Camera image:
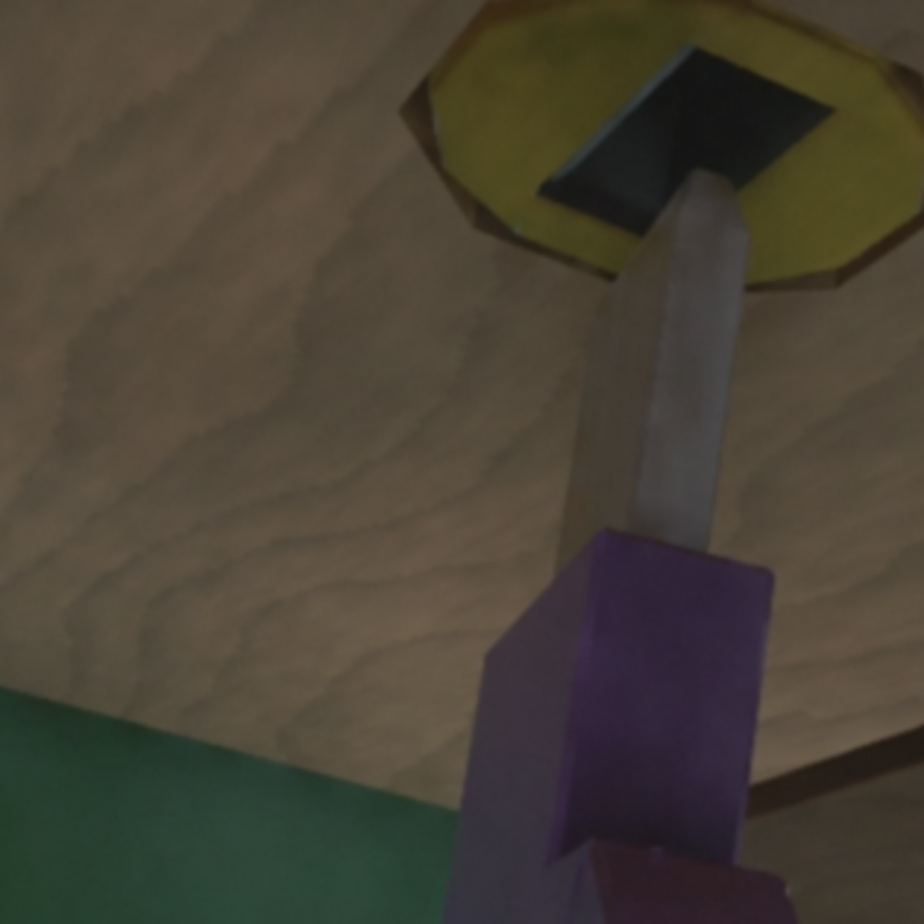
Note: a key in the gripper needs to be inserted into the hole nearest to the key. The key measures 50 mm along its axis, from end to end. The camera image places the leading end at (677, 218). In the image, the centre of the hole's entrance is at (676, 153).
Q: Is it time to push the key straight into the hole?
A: No. Turn the key 11 degrees clockwise, as seen from its rear end. Then slide it straight in.
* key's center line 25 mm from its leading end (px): (579, 888)
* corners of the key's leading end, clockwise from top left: (687, 151), (751, 170), (669, 279), (610, 262)
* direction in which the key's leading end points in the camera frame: [0.15, -0.96, 0.25]
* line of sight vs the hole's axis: 58 degrees
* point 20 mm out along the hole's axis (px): (591, 673)
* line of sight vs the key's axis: 59 degrees
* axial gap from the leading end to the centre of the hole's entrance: 0.25 cm
